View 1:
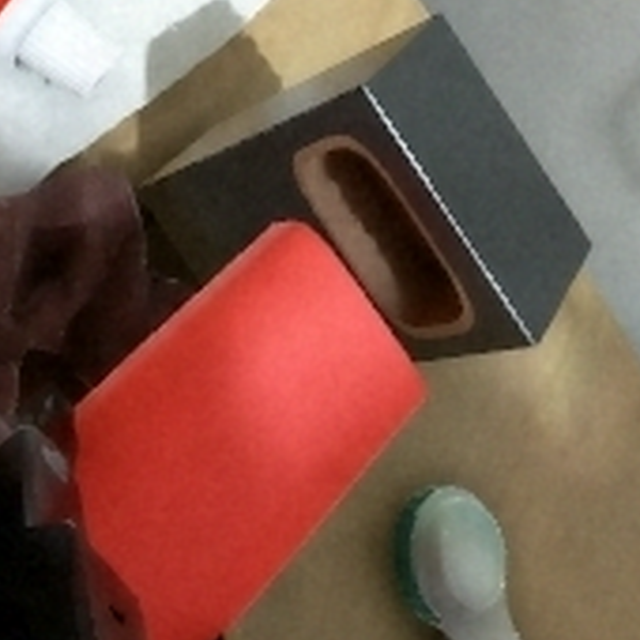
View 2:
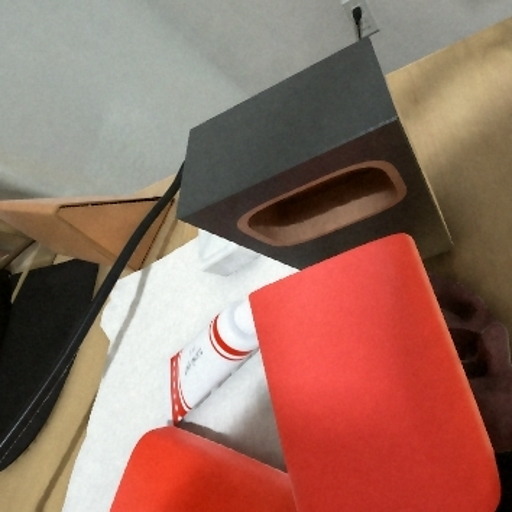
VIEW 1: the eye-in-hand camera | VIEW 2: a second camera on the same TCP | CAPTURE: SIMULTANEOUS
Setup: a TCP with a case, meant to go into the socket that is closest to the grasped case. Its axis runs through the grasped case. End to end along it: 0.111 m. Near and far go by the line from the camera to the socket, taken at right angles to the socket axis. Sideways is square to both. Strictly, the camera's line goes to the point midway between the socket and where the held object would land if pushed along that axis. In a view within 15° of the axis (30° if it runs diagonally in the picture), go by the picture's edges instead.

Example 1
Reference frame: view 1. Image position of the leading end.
(348, 308)
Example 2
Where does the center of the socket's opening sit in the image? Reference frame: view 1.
(380, 240)
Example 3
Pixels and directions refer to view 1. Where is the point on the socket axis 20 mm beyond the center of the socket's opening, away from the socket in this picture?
(328, 302)
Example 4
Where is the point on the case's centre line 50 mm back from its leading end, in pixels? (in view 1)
(140, 525)
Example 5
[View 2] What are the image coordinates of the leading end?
(333, 266)
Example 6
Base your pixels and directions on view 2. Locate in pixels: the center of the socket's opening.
(324, 209)
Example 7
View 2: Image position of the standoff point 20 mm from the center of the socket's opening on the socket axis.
(333, 273)
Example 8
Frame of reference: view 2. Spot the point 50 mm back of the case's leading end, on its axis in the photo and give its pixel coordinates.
(404, 498)
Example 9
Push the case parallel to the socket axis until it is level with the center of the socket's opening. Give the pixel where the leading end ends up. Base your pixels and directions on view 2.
(323, 200)
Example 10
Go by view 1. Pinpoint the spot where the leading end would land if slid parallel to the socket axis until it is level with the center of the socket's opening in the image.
(399, 244)
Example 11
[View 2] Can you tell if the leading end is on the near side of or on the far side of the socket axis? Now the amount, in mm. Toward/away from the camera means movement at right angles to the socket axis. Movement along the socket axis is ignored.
Near side, 4 mm
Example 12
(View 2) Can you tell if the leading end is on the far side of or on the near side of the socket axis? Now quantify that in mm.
Near side, 4 mm
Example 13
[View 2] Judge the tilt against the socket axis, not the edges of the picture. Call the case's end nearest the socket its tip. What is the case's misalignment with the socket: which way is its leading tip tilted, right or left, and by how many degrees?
Left, 9 degrees
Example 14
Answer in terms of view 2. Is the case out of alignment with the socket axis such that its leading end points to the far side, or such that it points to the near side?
Near side
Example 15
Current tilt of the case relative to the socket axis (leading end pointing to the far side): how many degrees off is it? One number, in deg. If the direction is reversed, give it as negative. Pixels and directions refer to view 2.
-13
